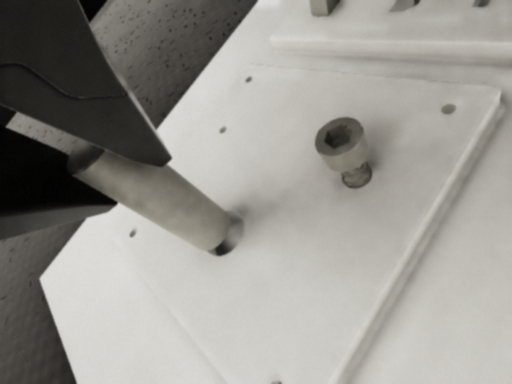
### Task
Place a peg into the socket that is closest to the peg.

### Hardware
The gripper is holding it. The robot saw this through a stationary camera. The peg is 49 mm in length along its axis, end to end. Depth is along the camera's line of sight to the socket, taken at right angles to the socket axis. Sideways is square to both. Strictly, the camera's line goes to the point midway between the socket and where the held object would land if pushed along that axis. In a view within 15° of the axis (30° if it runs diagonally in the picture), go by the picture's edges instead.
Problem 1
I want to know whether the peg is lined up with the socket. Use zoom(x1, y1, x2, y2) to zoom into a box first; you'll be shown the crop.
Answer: zoom(60, 60, 310, 310)
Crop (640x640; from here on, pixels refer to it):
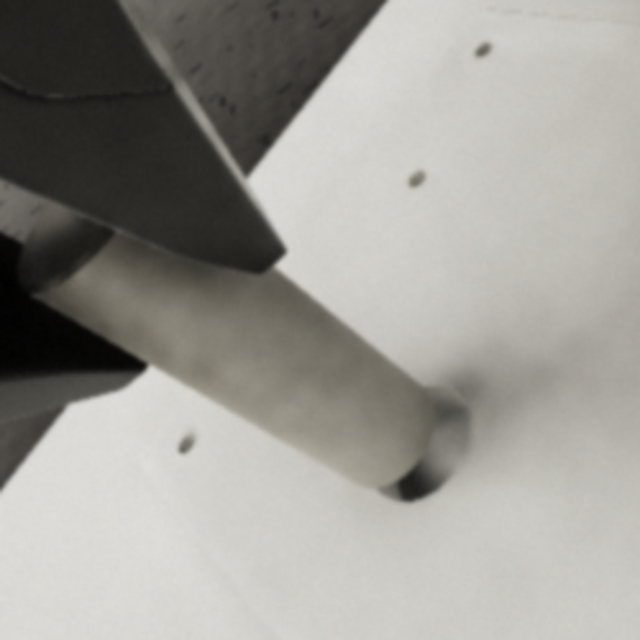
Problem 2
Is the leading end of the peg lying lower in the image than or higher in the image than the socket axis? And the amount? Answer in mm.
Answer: 1.4 mm lower
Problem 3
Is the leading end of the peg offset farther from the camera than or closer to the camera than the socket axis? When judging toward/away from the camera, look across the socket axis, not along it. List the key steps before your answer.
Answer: Leading end at (388, 434), socket at (418, 441)
Gap along the axis ≈ 3.9 mm
Pushed straight in, it lands at (405, 445)
Its miss has a component of 8.6 px farther from the camera
Scale that way ≈ 5.14 px/mm
Offset = 8.6 / 5.14 = 1.7 mm
Answer: farther
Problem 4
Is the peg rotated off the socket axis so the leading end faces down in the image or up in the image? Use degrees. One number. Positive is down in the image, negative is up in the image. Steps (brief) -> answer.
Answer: Leading end at (388, 434)
30 mm back along its center line: (227, 322)
If it were straight, that would be at (225, 327)
The difference has a component of 4.7 px up in the image
At about 9.23 px/mm, that's 4.7 / 9.23 = 0.5 mm
Its tail end leans asin(0.5 / 30) = 1° that way, so its leading end points down in the image
Answer: +1
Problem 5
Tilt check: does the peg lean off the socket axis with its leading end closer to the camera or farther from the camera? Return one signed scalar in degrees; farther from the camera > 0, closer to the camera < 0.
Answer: -1
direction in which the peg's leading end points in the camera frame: [0.49, 0.50, 0.72]
